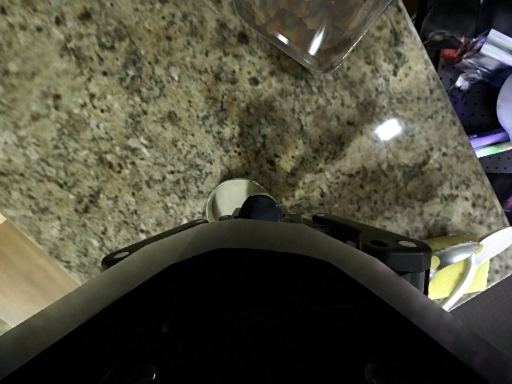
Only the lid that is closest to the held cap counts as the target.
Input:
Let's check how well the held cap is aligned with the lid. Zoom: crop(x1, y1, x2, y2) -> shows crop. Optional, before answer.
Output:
crop(140, 120, 340, 320)
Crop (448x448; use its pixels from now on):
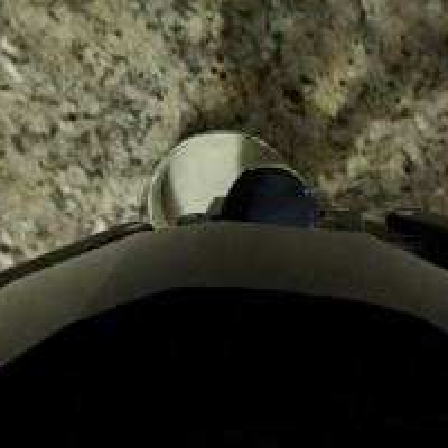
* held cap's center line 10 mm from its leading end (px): (269, 210)

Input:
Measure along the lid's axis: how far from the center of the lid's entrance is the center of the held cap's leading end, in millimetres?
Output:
Hard to tell at this size: probably 0 to 8 mm. A closer look would settle it.

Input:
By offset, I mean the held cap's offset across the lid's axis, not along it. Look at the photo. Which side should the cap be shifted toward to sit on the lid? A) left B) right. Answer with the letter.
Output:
A

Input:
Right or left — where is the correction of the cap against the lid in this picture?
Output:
Left
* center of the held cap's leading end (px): (269, 204)
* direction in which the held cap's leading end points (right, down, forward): [0.05, -0.14, 0.99]
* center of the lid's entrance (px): (223, 205)

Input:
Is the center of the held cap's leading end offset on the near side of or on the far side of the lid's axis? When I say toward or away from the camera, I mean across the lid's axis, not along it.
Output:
near side

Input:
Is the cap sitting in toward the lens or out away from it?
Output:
in
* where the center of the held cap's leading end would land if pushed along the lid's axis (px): (269, 202)
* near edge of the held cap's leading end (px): (272, 162)
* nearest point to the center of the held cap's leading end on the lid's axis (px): (223, 207)
